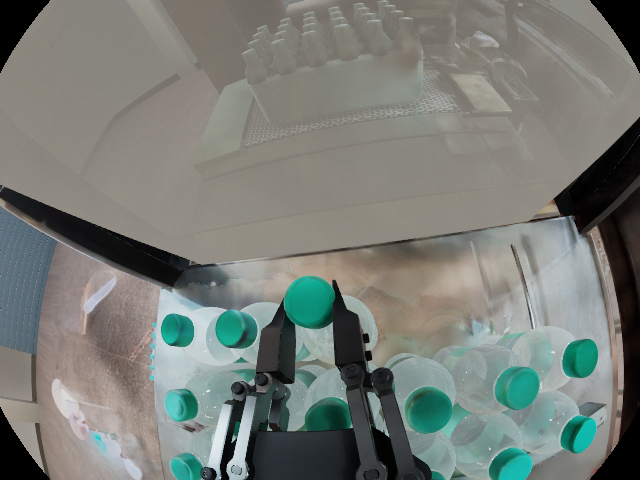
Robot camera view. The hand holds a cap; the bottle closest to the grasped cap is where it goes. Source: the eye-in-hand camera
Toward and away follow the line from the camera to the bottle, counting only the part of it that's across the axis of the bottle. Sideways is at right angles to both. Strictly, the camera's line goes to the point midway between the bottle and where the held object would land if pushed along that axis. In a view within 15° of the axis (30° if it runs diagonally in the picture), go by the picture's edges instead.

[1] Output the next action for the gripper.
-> Move the cap 9 mm down in the image and 5 mm toward the camera. Then slide it straight on.
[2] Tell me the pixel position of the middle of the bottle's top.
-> [322, 323]
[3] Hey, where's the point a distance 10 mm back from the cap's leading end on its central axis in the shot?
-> [311, 302]
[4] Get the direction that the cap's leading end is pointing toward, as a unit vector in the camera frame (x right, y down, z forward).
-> [0.24, 0.39, 0.89]
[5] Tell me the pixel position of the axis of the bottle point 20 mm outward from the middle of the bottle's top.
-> [314, 321]
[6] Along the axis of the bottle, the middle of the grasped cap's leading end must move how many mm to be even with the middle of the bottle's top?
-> Hard to tell when looking along the axis: probably 1 to 19 mm. A look from the side would settle it.
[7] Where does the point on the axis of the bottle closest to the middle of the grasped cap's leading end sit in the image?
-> [316, 321]
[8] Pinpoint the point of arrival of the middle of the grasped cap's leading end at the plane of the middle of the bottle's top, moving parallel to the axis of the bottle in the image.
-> [321, 308]
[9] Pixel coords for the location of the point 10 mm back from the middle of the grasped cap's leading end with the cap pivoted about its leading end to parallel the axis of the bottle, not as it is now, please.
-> [311, 302]
